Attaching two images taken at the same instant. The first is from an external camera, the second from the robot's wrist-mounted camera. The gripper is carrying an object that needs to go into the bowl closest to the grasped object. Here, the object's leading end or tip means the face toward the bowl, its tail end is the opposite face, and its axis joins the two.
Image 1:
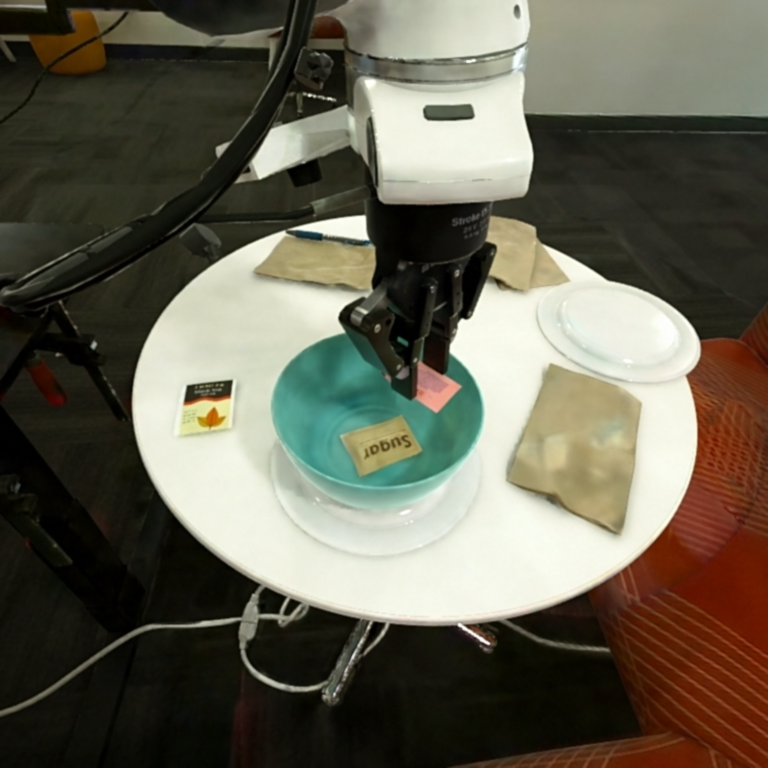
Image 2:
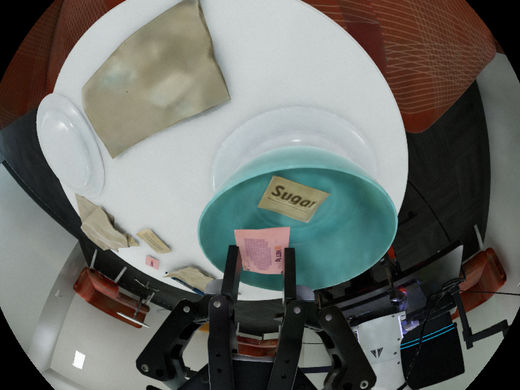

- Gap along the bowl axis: 9.9 mm

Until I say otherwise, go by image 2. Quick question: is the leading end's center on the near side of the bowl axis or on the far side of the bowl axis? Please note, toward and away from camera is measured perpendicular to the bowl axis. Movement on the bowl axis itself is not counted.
Near side

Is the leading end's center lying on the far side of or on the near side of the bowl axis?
Near side
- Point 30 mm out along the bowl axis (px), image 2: (300, 287)
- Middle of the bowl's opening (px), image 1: (378, 397)
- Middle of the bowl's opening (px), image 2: (299, 254)
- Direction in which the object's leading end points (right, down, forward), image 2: [0.07, -0.66, 0.75]
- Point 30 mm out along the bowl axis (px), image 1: (379, 371)
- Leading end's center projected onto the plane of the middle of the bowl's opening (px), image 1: (419, 393)

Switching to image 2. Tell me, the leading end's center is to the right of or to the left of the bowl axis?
Left

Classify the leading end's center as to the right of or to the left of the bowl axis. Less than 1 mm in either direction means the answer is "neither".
Left
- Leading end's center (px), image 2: (266, 250)
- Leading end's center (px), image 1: (420, 384)
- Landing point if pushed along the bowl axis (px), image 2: (266, 239)

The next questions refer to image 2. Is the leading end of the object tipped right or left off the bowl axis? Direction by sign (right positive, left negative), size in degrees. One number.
0
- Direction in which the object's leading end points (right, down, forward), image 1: [-0.03, 0.69, 0.72]

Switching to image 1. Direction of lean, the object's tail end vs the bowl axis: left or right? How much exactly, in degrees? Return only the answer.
0°
